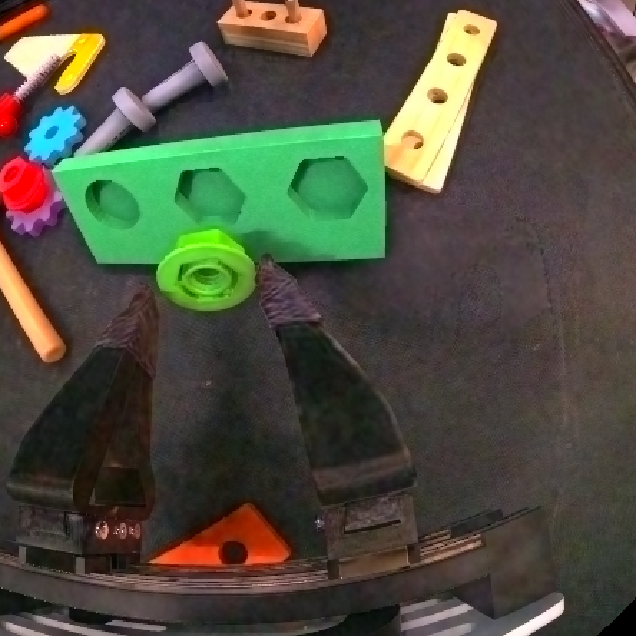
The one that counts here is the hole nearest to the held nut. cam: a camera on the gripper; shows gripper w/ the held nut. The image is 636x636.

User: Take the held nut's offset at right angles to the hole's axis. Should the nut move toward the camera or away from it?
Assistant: toward

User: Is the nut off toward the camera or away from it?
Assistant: away

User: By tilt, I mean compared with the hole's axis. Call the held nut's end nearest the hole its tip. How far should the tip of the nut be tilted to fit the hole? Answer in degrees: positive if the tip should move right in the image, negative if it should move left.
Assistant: +14°

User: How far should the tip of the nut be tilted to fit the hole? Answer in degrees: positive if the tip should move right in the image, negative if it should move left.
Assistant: +14°
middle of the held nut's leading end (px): (207, 255)
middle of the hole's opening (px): (208, 198)
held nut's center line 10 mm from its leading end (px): (207, 276)
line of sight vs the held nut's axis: 45°
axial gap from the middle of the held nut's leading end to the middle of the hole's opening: 29 mm
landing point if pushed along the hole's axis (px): (225, 209)
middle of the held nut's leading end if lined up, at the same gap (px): (188, 244)
